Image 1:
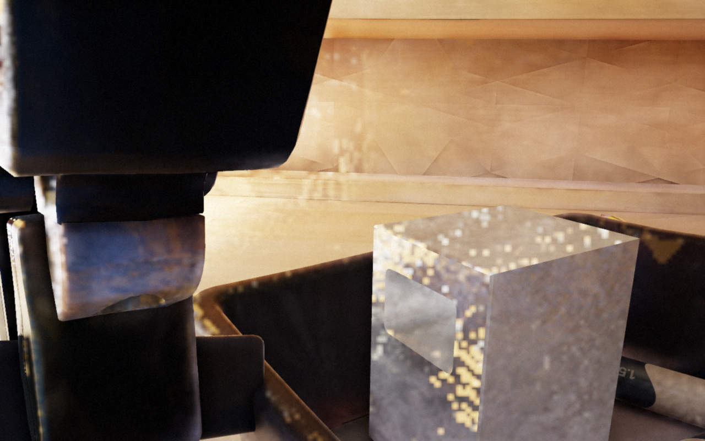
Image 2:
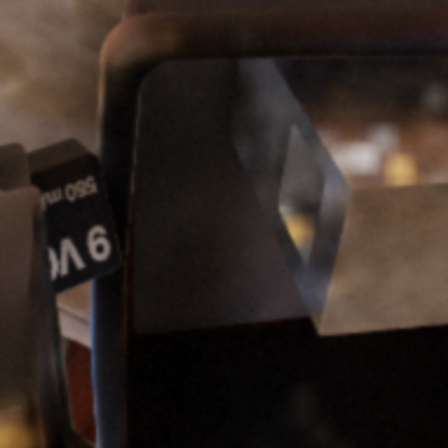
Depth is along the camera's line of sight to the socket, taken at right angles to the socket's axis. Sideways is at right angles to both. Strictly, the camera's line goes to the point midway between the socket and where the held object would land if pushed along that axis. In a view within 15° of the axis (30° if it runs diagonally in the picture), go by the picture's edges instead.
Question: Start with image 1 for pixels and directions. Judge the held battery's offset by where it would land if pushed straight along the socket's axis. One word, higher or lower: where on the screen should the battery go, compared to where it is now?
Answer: higher
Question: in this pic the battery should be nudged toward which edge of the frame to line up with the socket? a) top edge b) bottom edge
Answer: a
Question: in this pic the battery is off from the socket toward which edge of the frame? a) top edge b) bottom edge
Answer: b
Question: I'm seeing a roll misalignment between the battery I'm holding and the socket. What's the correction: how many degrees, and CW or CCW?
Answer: 24° CW
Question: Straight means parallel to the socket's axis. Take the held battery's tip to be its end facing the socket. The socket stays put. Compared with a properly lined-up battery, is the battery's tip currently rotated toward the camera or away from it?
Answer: The tip is rotated 13° away from the camera.
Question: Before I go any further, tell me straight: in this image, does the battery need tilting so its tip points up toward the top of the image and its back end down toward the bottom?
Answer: Yes
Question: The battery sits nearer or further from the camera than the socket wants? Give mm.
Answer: Further, 1.6 mm.
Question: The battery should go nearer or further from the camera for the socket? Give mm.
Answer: Nearer, 1.6 mm.
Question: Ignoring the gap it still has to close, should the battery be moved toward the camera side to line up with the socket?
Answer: Yes
